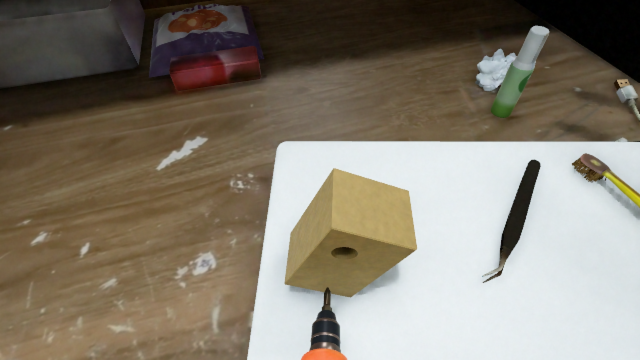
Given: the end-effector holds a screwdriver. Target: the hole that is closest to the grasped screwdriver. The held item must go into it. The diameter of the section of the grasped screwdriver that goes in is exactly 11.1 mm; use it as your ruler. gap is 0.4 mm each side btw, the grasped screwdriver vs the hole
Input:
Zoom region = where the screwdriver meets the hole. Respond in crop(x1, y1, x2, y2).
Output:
crop(240, 180, 420, 360)
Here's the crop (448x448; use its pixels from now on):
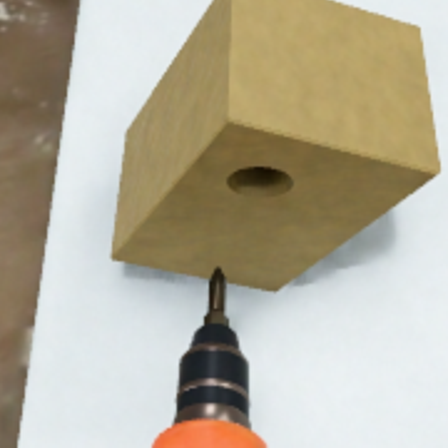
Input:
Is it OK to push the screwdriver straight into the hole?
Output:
Not yet. Swing the screwdriver's tail end 15.9° away from the camera, pivoting on its leading end. Move the screwdriver 0.007 m right and 0.007 m toward the camera. Then slide it straight in.
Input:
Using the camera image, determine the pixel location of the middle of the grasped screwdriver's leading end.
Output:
(218, 267)
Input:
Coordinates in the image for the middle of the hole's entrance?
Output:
(259, 182)
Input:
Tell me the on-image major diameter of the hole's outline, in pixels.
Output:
66 px
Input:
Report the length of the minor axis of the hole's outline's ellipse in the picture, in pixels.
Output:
31 px
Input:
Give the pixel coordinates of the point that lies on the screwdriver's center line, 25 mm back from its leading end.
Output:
(212, 407)
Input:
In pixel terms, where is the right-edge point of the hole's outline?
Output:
(293, 183)
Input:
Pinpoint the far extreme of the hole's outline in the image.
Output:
(259, 197)
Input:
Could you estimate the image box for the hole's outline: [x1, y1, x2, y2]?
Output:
[227, 166, 293, 197]
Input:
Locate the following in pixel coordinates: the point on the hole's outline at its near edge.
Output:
(260, 166)
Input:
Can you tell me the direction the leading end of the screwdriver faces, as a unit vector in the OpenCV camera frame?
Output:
[0.05, -0.57, 0.82]
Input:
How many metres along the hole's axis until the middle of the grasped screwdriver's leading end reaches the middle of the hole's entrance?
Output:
0.013 m
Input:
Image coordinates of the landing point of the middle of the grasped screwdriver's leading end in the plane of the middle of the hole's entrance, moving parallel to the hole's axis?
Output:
(220, 198)
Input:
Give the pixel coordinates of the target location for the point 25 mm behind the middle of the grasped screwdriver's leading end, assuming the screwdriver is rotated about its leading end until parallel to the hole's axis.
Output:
(212, 424)
